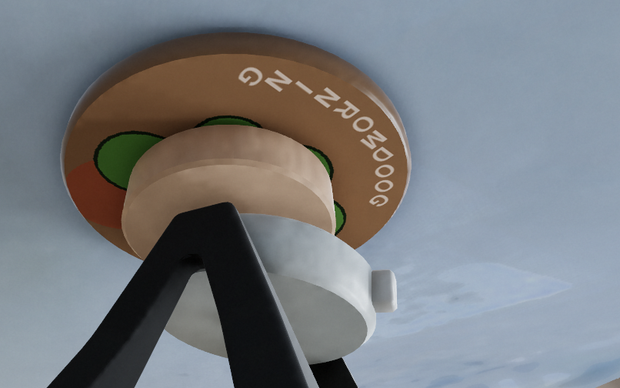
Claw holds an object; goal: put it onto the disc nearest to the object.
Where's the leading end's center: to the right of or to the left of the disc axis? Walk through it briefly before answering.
Leading end at (265, 269), disc at (230, 234)
Gap along the axis ≈ 8.7 mm
Pushed straight on, it lands at (265, 242)
Its miss has a component of 35.5 px to the right
Scale that way ≈ 3.7 px/mm
Offset = 35.5 / 3.7 = 9.6 mm
Final answer: Right

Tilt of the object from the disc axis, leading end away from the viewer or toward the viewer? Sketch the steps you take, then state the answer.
If it were straight, the object would be seen about 58° from end-on
It's seen about 61° from end-on
Its back end leans 61 - 58 = 3° away from the viewer, so its leading end points toward the viewer
Final answer: Toward

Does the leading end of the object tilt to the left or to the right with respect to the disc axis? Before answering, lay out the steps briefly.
Leading end at (265, 269)
10 mm back along its center line: (260, 305)
If it were straight, that would be at (266, 304)
The difference has a component of 5.6 px to the left
At about 4.0 px/mm, that's 5.6 / 4.0 = 1.4 mm
Its back end leans asin(1.4 / 10) = 8° that way, so its leading end points to the right
Final answer: Right

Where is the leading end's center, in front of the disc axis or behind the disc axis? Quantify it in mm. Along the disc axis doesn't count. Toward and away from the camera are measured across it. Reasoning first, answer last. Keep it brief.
Leading end at (265, 269), disc at (230, 234)
Gap along the axis ≈ 8.7 mm
Pushed straight on, it lands at (265, 242)
Its miss has a component of 7.8 px away from the viewer
Scale that way ≈ 2.16 px/mm
Offset = 7.8 / 2.16 = 3.6 mm
Final answer: Behind, 3.6 mm

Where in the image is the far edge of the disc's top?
(231, 289)

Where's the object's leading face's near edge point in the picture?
(268, 210)

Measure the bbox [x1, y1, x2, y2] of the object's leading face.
[164, 209, 369, 315]

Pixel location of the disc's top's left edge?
(121, 233)

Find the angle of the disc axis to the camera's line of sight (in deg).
54 deg

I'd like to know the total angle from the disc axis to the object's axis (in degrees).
9 deg
